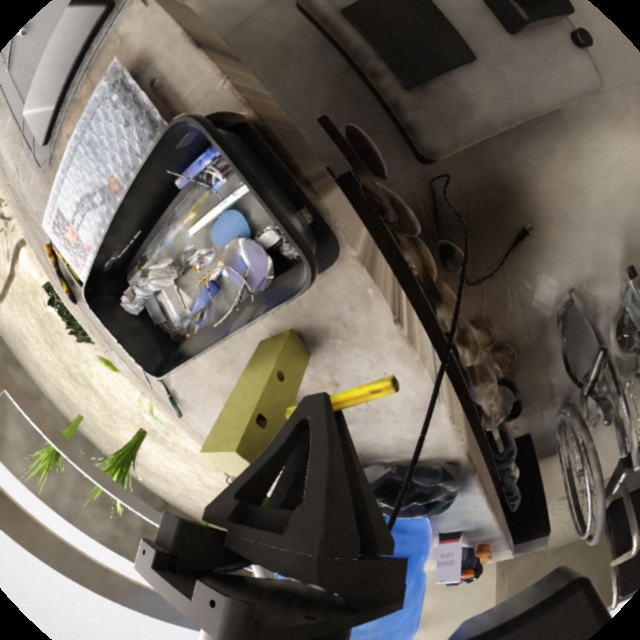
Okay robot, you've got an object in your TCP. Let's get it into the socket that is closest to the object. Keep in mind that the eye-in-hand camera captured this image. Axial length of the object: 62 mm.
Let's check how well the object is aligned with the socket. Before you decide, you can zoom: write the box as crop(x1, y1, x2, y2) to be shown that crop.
crop(230, 370, 330, 470)
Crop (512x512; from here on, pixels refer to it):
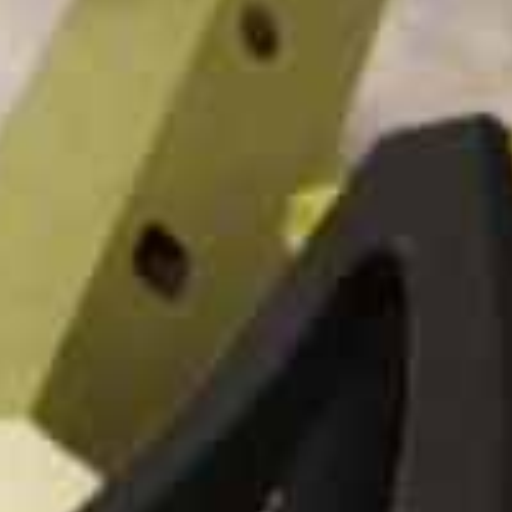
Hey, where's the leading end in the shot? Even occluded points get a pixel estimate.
(303, 233)
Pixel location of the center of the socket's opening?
(161, 262)
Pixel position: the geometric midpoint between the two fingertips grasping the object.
(471, 147)
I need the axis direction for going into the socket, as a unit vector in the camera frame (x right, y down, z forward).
[-0.83, 0.33, 0.45]
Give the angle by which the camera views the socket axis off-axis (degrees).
46.4 degrees
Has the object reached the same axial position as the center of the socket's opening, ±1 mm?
No
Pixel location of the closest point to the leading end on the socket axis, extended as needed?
(303, 238)
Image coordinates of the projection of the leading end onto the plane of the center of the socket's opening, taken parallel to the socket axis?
(161, 257)
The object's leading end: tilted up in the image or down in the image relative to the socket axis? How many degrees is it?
Down, 3.6 degrees
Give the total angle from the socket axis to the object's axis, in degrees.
3.7 degrees
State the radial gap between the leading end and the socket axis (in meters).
0.0005 m
